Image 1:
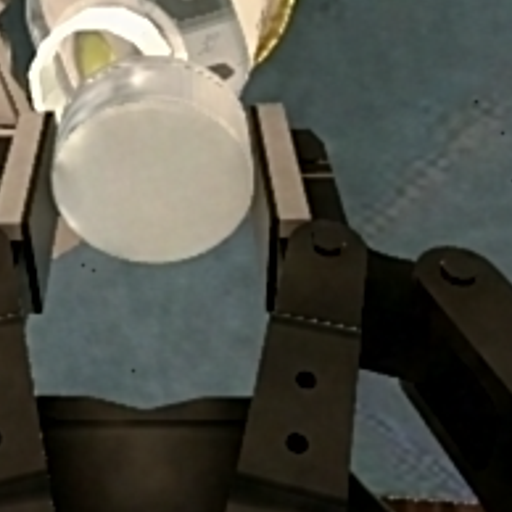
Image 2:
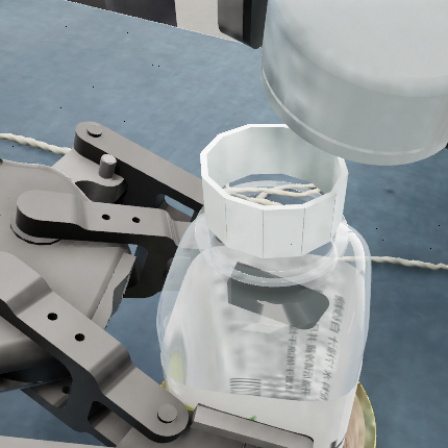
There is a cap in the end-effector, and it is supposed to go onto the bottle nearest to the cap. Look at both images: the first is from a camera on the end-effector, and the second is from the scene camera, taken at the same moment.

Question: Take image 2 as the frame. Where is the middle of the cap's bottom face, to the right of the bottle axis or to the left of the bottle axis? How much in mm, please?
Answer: 17.6 mm right
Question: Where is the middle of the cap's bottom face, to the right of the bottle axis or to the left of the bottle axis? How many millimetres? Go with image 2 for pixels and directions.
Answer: 17.6 mm right
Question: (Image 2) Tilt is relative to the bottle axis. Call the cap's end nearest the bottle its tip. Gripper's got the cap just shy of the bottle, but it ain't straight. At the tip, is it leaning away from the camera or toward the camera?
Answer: Away
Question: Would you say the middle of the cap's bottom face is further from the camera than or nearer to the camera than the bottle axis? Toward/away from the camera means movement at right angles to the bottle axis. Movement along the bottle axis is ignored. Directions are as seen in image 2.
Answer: nearer
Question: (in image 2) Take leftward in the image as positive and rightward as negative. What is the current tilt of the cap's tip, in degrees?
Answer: 5°
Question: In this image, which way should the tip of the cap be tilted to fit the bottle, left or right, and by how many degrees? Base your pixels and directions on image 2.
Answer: Right, 5 degrees
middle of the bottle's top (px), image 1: (96, 88)
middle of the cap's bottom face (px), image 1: (152, 137)
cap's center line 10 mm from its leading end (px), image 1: (151, 164)
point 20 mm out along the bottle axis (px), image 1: (73, 117)
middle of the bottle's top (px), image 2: (274, 162)
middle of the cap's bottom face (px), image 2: (364, 85)
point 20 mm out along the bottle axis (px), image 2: (277, 83)
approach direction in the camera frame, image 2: [-0.12, 0.67, 0.74]
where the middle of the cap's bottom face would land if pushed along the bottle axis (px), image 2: (348, 192)
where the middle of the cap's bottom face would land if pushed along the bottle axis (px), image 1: (173, 96)
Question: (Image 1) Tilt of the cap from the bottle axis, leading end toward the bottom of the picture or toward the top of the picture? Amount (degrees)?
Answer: 10° up
